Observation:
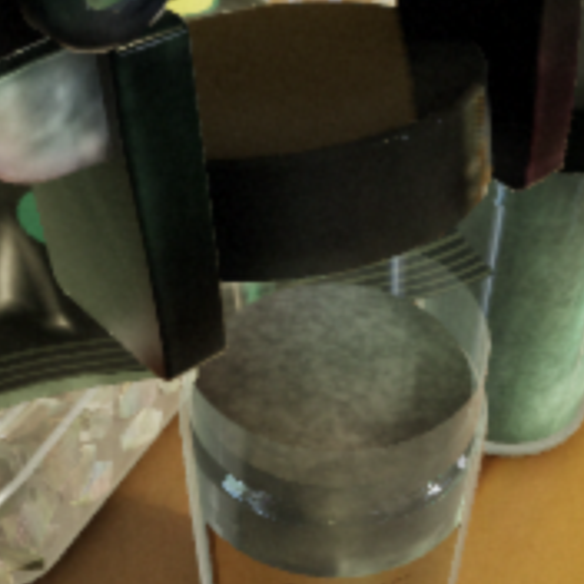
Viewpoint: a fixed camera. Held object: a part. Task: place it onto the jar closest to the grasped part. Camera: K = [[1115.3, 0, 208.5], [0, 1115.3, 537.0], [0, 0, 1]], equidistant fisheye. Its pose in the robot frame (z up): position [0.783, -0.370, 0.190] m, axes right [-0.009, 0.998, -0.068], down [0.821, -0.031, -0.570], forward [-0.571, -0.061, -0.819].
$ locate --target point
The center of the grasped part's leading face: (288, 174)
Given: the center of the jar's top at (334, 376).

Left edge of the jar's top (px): (195, 375)
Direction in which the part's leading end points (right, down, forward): [0.16, 0.69, 0.71]
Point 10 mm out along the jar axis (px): (335, 322)
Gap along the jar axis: 33.4 mm
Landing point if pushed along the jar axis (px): (292, 378)
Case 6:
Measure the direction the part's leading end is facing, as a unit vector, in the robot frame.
[0.16, 0.09, -0.98]
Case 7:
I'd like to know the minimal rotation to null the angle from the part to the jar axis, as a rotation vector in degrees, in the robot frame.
[-5, 9, 0]
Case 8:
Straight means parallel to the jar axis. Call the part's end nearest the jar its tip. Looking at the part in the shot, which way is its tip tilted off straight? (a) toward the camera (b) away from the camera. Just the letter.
a
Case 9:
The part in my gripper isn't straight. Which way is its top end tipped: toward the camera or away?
Away from the camera.
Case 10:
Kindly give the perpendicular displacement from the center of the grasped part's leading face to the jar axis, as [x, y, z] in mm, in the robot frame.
[-0.1, 5.5, 0.0]
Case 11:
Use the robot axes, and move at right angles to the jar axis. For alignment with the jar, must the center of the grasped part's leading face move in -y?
No
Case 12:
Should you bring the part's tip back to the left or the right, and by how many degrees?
The left, 6°
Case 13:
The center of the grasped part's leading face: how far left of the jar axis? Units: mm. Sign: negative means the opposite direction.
5.5
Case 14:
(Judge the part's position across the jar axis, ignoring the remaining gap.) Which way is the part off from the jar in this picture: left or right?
left
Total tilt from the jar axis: 11 degrees
